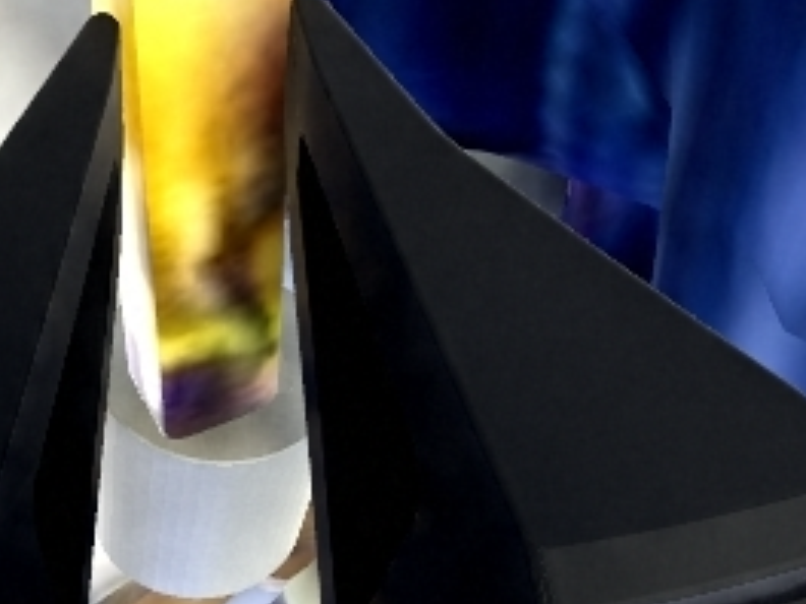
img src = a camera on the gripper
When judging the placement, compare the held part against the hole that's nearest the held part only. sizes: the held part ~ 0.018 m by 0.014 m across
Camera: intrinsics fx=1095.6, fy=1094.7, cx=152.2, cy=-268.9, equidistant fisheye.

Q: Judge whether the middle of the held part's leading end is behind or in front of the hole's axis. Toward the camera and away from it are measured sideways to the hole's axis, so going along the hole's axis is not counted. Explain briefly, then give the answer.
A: Leading end at (202, 393), hole at (220, 360)
Gap along the axis ≈ 4.9 mm
Pushed straight in, it lands at (200, 411)
Its miss has a component of 53.0 px toward the viewer
Scale that way ≈ 5.09 px/mm
Offset = 53.0 / 5.09 = 10.4 mm
=> In front

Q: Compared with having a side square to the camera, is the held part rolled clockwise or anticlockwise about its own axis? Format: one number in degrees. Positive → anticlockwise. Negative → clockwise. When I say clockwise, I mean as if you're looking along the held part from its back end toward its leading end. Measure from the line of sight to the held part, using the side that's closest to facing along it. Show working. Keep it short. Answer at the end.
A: Across its leading end, its midline runs from (151, 412) to (252, 374)
Square to the camera, that would run from (147, 394) to (258, 391)
So it's rolled about 23° anticlockwise
=> 23

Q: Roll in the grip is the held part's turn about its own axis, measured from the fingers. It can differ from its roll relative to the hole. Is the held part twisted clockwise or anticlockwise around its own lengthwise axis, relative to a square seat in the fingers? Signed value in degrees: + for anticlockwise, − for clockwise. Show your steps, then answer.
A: Across its leading end, its midline runs from (151, 412) to (252, 374)
Square in the fingers, that would run from (147, 394) to (258, 391)
So it's rolled about 24° anticlockwise
=> 24

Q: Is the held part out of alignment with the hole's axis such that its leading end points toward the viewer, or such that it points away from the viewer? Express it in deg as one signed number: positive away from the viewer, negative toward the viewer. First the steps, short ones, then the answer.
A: Leading end at (202, 393)
50 mm back along its center line: (195, 157)
If it were straight, that would be at (234, 155)
The difference has a component of 4.8 px toward the viewer
At about 5.7 px/mm, that's 4.8 / 5.7 = 0.8 mm
Its back end leans asin(0.8 / 50) = 1° that way, so its leading end points away from the viewer
=> 1

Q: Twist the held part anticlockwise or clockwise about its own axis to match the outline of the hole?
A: Clockwise

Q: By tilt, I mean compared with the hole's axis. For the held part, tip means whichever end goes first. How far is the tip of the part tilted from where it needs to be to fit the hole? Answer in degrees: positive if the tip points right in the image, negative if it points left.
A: +5°
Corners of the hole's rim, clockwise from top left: (148, 329), (269, 315), (294, 390), (166, 407)
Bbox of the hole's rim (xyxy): [148, 315, 294, 407]
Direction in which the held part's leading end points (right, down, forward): [0.05, 0.93, 0.36]
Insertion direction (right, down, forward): [-0.04, 0.93, 0.36]
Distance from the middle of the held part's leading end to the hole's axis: 10.6 mm
